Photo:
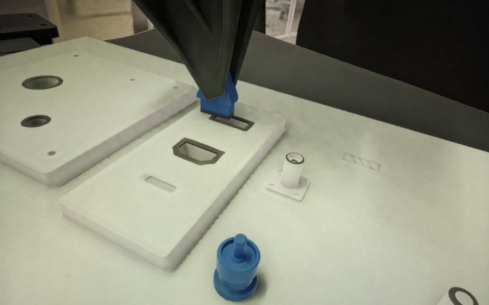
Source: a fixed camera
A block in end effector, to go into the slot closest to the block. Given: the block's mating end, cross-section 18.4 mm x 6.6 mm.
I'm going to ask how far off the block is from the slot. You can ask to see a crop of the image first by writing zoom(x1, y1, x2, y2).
zoom(170, 70, 280, 180)
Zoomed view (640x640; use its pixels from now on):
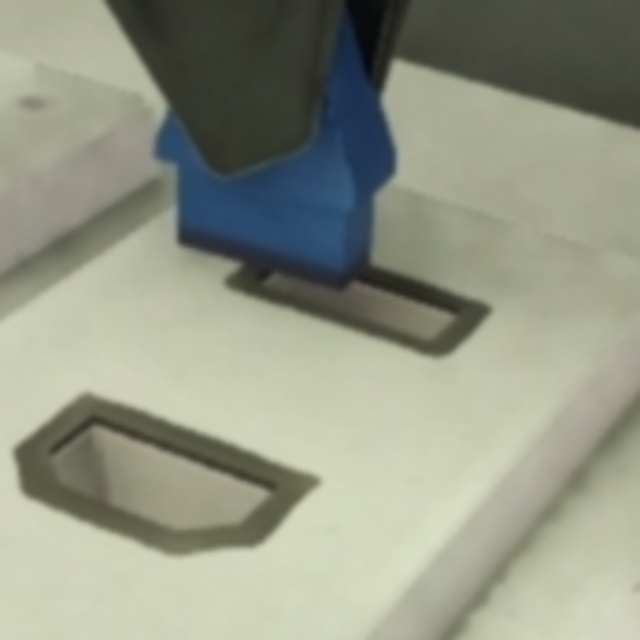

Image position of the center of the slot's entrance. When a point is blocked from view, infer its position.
x=358, y=295

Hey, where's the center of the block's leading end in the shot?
x=273, y=254

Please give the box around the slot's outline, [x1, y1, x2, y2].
[253, 251, 464, 341]

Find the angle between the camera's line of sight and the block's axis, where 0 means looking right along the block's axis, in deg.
62

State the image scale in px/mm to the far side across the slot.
5.0

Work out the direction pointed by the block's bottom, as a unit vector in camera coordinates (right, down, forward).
[-0.08, 0.82, 0.57]

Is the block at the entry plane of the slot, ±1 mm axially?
yes

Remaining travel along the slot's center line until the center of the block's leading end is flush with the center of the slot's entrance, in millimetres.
0.8 mm

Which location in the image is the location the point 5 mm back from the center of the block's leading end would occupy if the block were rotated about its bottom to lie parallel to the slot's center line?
x=276, y=209

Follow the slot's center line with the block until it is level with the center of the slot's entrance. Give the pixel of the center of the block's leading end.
x=273, y=261

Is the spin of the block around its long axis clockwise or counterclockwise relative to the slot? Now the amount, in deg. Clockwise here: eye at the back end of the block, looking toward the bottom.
3° counterclockwise

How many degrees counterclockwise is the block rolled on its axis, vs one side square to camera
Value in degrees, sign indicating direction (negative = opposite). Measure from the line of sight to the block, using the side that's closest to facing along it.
-27

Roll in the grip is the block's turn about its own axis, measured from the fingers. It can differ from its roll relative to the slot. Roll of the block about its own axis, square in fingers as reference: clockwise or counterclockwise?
counterclockwise

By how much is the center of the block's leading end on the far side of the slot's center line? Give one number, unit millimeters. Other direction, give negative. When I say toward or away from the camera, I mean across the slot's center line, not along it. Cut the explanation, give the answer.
5.5

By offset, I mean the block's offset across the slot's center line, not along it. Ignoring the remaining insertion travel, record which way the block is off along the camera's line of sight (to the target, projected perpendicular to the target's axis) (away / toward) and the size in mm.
Away, 5.5 mm
